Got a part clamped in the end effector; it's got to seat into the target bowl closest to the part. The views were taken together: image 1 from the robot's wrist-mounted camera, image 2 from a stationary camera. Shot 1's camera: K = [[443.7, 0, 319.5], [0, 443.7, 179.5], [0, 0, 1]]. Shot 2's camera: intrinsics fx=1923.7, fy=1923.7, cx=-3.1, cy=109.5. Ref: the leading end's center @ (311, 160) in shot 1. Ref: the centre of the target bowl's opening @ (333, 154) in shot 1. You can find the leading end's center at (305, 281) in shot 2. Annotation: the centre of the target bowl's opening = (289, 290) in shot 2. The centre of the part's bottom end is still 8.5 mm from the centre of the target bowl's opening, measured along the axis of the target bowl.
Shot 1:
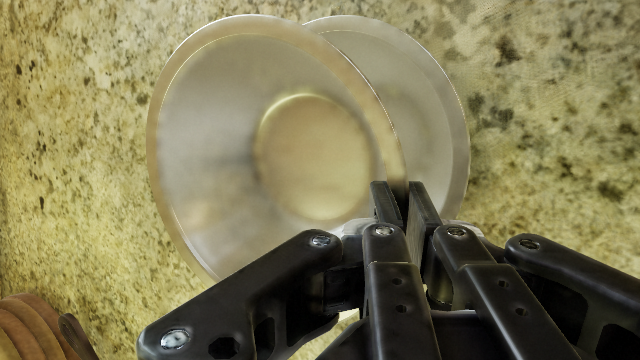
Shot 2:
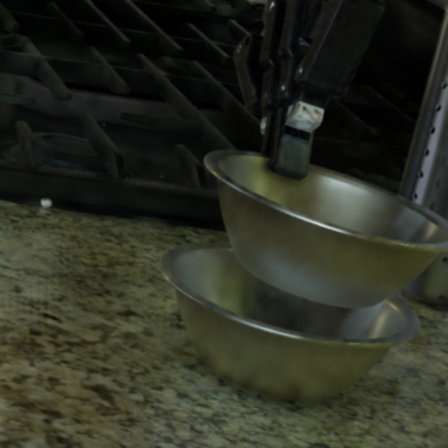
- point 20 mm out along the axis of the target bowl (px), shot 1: (314, 158)
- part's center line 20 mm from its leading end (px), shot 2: (317, 247)
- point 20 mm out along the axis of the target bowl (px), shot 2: (298, 255)
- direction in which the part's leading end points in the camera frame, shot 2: [-0.27, 0.94, 0.21]
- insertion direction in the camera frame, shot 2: [-0.19, 0.95, 0.24]
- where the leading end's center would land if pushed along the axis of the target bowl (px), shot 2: (301, 296)
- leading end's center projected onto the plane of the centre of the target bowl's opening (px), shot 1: (320, 158)
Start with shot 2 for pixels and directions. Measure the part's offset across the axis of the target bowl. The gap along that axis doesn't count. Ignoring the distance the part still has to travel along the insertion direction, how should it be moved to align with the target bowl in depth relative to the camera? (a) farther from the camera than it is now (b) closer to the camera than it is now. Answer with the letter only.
a
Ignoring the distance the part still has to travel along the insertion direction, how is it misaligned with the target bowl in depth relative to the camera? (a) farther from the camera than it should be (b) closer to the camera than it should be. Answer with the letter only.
b
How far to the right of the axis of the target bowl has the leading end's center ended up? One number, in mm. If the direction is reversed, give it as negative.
7
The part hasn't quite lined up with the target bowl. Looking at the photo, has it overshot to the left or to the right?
It has overshot to the right.
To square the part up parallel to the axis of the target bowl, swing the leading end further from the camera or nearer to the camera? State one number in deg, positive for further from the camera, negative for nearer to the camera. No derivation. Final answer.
3
